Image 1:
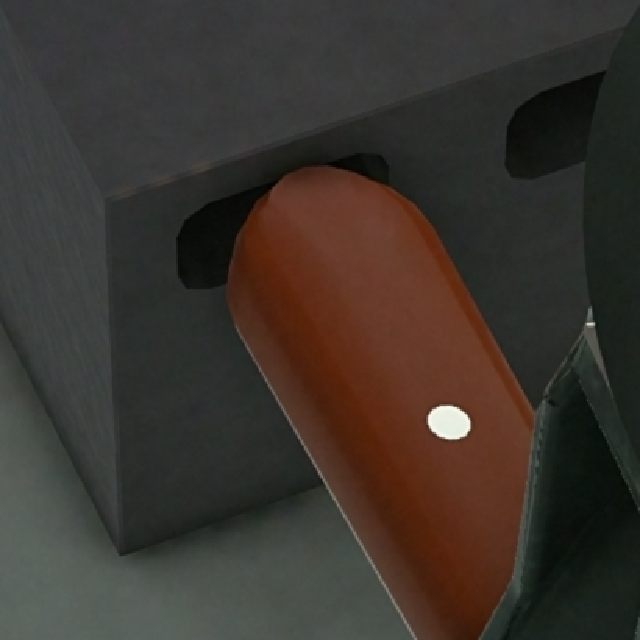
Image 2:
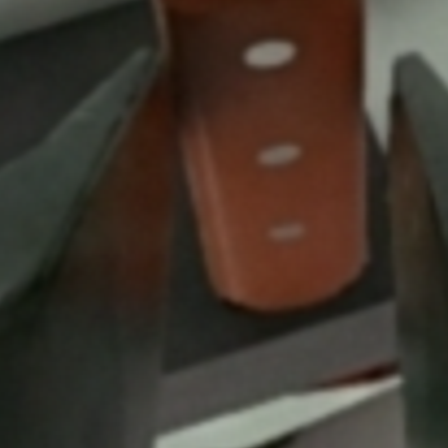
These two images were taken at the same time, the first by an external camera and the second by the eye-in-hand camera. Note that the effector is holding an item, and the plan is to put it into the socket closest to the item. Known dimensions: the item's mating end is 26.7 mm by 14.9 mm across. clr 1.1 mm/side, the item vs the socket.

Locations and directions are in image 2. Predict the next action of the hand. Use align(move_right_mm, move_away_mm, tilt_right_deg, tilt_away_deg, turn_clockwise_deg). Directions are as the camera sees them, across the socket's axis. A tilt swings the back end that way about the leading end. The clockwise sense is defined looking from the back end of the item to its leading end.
align(0.3, 3.6, 0, -1, -9)
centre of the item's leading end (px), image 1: (295,207)
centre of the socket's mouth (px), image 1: (283,221)
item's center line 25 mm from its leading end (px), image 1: (377,353)
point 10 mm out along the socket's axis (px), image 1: (315,278)
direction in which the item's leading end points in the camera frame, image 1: [-0.41, -0.73, 0.55]
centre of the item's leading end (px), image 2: (286,268)
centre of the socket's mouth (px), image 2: (286,250)
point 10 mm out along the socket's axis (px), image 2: (284,234)
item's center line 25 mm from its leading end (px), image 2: (282,223)
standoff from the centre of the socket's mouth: 1.1 mm
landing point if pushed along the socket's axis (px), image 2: (286,269)
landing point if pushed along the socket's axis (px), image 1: (291,201)
